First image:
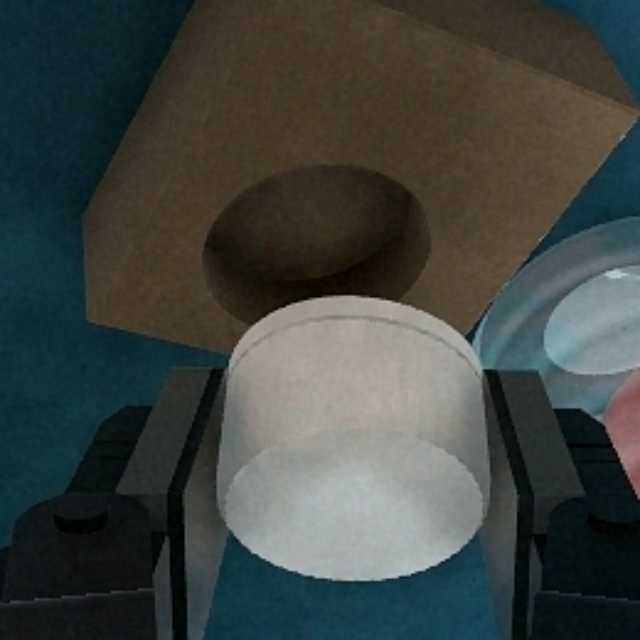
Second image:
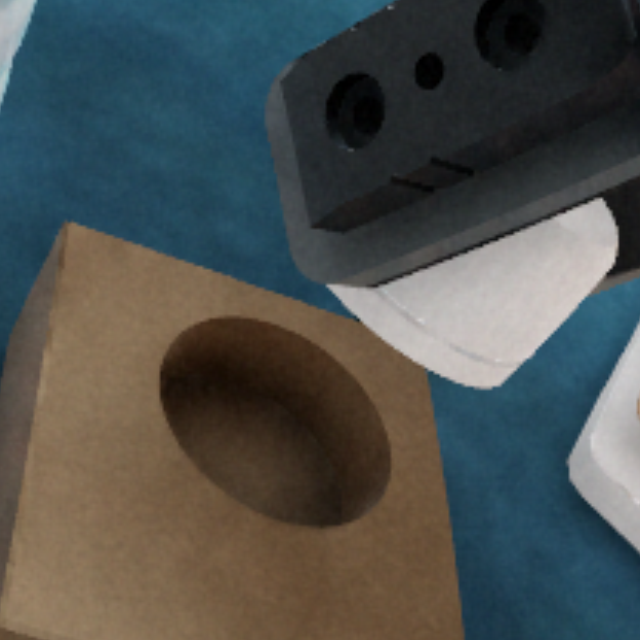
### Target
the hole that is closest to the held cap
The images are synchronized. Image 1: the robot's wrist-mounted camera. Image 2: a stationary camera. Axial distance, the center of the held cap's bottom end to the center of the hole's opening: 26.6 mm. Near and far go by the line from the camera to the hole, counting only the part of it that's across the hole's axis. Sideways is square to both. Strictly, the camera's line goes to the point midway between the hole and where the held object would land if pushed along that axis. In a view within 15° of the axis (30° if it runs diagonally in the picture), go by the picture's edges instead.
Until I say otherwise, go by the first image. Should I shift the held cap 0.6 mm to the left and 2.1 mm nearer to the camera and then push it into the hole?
No. That move goes the wrong way. Swing the held cap's back end 11° to the right and 2° further from the camera, pivoting on its leading end. Move the held cap 0.6 mm to the left and 2.1 mm further from the camera. Then guide it straight in.
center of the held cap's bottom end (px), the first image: x=355, y=379
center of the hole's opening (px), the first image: x=319, y=253
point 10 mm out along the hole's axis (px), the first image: x=331, y=301
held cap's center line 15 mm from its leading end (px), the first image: x=354, y=473
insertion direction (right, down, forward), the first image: [-0.20, -0.66, 0.72]
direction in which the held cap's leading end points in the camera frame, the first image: [-0.01, -0.67, 0.74]
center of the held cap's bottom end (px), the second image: x=398, y=281
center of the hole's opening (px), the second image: x=279, y=416
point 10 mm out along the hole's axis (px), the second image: x=318, y=364
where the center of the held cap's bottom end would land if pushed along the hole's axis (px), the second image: x=286, y=430
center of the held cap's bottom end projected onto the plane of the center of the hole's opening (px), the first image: x=320, y=242
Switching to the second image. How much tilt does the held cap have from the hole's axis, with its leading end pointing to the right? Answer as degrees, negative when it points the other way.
-6
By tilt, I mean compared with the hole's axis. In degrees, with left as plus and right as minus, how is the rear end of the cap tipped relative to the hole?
-6°
